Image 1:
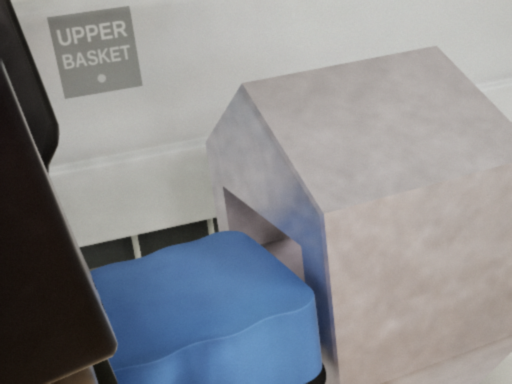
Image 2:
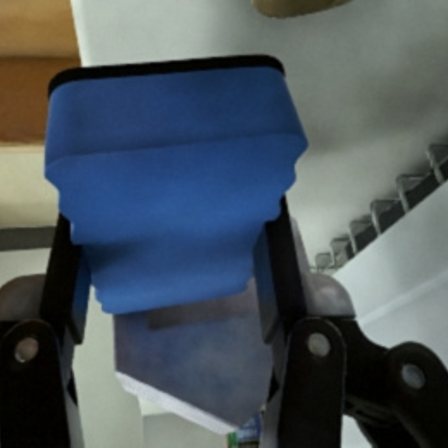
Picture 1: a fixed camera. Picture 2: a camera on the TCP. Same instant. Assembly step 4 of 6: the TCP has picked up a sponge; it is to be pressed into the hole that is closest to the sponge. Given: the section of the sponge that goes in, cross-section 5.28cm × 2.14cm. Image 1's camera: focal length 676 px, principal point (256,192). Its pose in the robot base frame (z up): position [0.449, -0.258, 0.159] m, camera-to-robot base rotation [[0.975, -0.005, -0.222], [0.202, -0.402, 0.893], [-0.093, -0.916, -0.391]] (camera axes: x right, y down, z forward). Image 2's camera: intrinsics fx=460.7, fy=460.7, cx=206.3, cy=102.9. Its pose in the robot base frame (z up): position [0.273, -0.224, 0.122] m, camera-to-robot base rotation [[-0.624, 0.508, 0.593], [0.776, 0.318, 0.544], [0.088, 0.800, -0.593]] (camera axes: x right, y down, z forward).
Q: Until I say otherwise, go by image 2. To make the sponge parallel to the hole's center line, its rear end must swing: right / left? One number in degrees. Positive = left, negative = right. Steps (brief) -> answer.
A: Leading end at (173,275)
50 mm back along its center line: (175,219)
If it were straight, that would be at (177,224)
The difference has a component of 3.5 px left
At about 3.41 px/mm, that's 3.5 / 3.41 = 1.0 mm
Its rear end leans asin(1.0 / 50) = 1° that way, so its leading end points right
Final answer: -1

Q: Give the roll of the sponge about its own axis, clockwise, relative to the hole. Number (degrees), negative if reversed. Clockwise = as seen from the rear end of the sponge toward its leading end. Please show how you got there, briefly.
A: Across its leading end, its midline runs from (112,285) to (232,266)
Matched to the hole, that would run from (112,285) to (233,267)
So it's rolled about 0°
Final answer: 0

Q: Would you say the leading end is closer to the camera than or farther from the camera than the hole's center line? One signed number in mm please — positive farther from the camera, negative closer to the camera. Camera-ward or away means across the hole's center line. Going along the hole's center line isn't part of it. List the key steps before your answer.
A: Image 2: leading end at (173,275), hole at (215,287)
Image 1: leading end at (282,295), hole at (261,250)
Let g be the gap along the axis, d the offset away from image 2's camera, and s the offset to the right in image 2
s ≈ -16.4 mm
In image 2 it looks -1.6 mm out along the axis: 0.28 g + 0.95 d + 0.15 s = -1.6
In image 1 it looks -2.0 mm out along the axis: 0.95 g + 0.22 d + 0.22 s = -2.0
Solving: g = 1.6 mm, d = 0.4 mm
Final answer: 0.4
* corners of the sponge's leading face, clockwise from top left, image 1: (241,228), (320,292), (332,377), (253,297)
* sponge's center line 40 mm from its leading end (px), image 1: (124,349)
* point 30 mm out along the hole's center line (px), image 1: (151,281)
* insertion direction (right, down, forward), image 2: [-0.08, 0.60, 0.80]
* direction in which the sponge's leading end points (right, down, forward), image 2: [-0.06, 0.62, 0.78]
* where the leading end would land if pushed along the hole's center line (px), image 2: (173,277)
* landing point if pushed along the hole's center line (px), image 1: (288,293)

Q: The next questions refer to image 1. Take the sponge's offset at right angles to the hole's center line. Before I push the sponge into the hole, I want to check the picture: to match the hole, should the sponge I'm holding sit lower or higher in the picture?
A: higher

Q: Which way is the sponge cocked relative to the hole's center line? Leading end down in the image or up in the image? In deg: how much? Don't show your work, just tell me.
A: up, 2°

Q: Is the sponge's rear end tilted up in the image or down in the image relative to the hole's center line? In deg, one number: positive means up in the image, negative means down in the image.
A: -2
